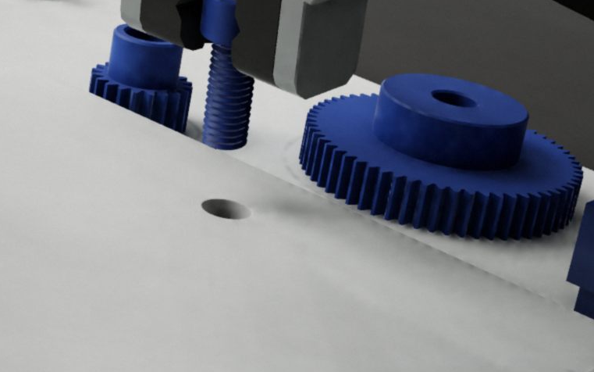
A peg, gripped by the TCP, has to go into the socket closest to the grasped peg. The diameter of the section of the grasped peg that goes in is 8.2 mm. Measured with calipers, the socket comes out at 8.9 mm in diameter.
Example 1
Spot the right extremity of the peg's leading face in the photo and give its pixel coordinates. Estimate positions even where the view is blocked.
(247, 143)

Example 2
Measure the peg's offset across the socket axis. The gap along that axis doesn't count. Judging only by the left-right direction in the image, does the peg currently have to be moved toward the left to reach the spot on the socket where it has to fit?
No

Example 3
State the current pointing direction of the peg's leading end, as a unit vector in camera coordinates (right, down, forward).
[-0.15, 0.89, 0.43]

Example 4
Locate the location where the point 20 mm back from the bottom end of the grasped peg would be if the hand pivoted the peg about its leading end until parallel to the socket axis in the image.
(242, 35)

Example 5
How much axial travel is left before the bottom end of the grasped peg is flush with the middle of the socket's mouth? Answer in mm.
11.0 mm

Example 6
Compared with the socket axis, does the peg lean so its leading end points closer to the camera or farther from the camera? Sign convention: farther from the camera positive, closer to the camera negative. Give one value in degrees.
5.2

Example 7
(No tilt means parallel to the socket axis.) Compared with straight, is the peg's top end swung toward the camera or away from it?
The top end is swung toward the camera.

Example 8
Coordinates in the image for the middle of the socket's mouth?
(227, 208)

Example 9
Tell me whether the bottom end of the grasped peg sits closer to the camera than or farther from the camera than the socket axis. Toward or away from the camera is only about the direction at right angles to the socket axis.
farther

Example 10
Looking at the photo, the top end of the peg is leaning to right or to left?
left

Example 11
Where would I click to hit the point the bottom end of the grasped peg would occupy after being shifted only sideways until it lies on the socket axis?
(237, 152)

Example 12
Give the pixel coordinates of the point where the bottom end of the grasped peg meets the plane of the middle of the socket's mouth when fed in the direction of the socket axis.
(214, 196)

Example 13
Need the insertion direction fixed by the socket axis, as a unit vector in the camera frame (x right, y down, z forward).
[-0.20, 0.92, 0.34]

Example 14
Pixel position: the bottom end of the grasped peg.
(224, 140)

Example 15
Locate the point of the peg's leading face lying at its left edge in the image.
(201, 137)
